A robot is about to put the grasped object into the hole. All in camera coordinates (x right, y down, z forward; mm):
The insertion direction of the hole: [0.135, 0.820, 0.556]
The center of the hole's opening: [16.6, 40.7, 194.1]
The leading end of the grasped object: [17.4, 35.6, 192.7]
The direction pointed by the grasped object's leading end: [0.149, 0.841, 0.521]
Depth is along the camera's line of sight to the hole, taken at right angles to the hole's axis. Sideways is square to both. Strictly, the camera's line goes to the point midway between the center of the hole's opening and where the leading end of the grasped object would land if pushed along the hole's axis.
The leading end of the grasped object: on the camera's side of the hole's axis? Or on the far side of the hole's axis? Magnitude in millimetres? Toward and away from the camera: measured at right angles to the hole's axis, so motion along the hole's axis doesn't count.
far side, 1.7 mm
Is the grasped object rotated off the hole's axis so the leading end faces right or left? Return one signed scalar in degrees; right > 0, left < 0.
1
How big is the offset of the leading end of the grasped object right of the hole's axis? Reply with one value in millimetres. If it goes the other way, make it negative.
1.5
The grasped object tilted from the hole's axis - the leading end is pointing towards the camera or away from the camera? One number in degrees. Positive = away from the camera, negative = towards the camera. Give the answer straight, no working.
-2
